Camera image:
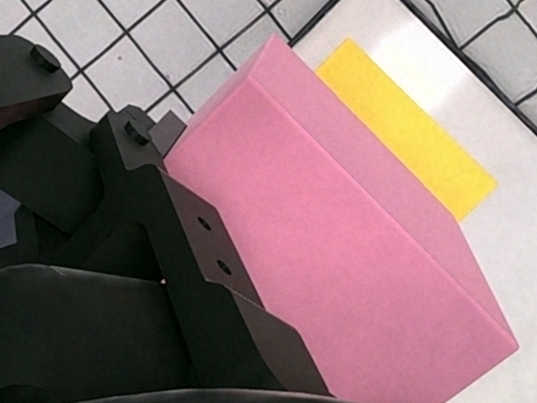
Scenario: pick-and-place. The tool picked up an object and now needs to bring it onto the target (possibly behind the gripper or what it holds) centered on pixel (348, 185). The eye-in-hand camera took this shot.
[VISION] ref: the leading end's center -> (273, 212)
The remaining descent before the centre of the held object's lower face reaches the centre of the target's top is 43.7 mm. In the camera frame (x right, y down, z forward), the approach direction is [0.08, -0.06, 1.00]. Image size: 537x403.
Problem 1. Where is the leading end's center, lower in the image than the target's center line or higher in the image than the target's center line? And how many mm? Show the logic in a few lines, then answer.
Leading end at (273, 212), target at (348, 185)
Gap along the axis ≈ 43.7 mm
Pushed straight on, it lands at (276, 201)
Its miss has a component of 16.3 px down in the image
Scale that way ≈ 2.95 px/mm
Offset = 16.3 / 2.95 = 5.5 mm
Final answer: Lower, 5.5 mm
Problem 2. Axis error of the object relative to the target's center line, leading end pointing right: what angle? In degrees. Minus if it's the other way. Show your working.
Leading end at (273, 212)
30 mm back along its center line: (265, 255)
If it were straight, that would be at (270, 222)
The difference has a component of 4.8 px left
At about 4.19 px/mm, that's 4.8 / 4.19 = 1.1 mm
Its tail end leans asin(1.1 / 30) = 2° that way, so its leading end points right
Final answer: 2
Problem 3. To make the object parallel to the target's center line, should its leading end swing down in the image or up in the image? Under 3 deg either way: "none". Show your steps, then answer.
Leading end at (273, 212)
30 mm back along its center line: (265, 255)
If it were straight, that would be at (270, 222)
The difference has a component of 33.1 px down in the image
At about 4.17 px/mm, that's 33.1 / 4.17 = 7.9 mm
Its tail end leans asin(7.9 / 30) = 15° that way, so its leading end points up in the image
Final answer: Down
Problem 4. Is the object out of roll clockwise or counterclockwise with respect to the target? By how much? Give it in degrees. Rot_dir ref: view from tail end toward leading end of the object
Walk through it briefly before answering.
Across its leading end, its midline runs from (183, 124) to (359, 295)
Matched to the target, that would run from (181, 126) to (361, 293)
So it's rolled about 1° clockwise
Final answer: Clockwise, 1 deg
